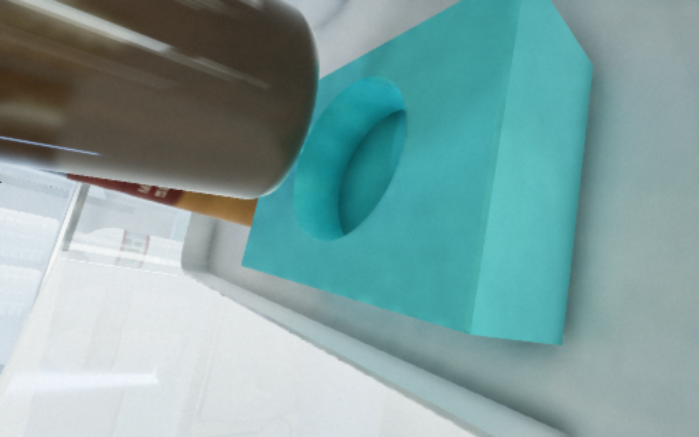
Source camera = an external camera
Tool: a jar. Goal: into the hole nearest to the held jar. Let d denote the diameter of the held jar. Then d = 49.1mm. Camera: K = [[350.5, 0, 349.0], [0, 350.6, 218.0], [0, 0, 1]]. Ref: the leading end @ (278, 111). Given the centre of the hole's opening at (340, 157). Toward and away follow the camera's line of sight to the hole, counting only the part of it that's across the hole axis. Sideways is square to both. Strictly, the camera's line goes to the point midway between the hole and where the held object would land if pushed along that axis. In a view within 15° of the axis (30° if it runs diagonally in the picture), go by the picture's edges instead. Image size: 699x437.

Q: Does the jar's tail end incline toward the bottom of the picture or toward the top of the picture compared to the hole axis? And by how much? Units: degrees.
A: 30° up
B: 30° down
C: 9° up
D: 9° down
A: D
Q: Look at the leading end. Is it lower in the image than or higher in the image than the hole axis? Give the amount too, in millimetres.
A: 4.0 mm higher
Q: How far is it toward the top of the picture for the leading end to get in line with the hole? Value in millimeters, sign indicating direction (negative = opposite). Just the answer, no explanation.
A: -4.0
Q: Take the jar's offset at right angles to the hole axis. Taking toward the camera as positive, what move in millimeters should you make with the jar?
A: 6.2 mm
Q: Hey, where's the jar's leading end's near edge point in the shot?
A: (316, 127)
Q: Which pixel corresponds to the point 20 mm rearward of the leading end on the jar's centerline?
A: (199, 86)
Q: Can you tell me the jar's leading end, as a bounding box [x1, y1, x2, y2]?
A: [245, 20, 325, 195]
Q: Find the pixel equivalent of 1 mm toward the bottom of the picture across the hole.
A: 3.5
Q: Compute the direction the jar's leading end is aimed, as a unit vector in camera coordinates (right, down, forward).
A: [0.80, 0.11, 0.59]
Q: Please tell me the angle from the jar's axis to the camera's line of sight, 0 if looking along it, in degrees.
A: 68
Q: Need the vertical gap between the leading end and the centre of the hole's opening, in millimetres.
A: 20.1
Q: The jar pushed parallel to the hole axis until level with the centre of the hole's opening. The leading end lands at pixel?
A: (336, 140)
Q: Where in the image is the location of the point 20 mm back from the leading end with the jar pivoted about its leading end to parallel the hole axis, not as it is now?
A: (203, 73)
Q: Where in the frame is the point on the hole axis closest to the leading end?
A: (279, 129)
